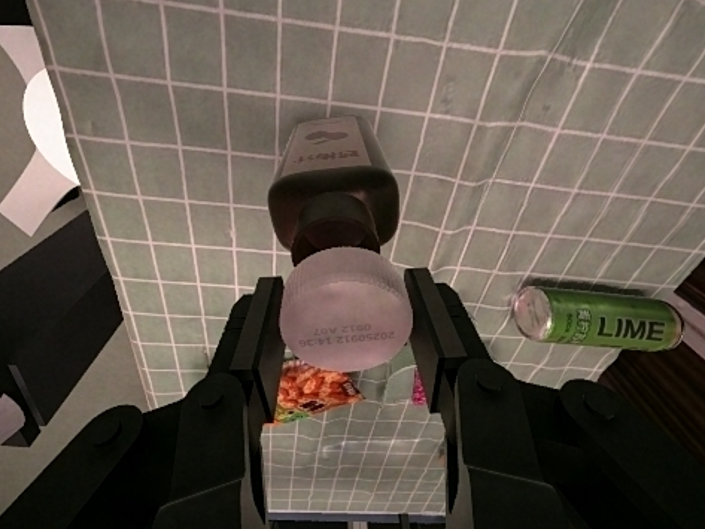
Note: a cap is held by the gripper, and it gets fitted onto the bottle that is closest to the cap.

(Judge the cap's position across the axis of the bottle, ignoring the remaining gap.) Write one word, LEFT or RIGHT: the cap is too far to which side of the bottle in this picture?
RIGHT

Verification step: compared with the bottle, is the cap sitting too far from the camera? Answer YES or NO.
YES

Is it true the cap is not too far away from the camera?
No
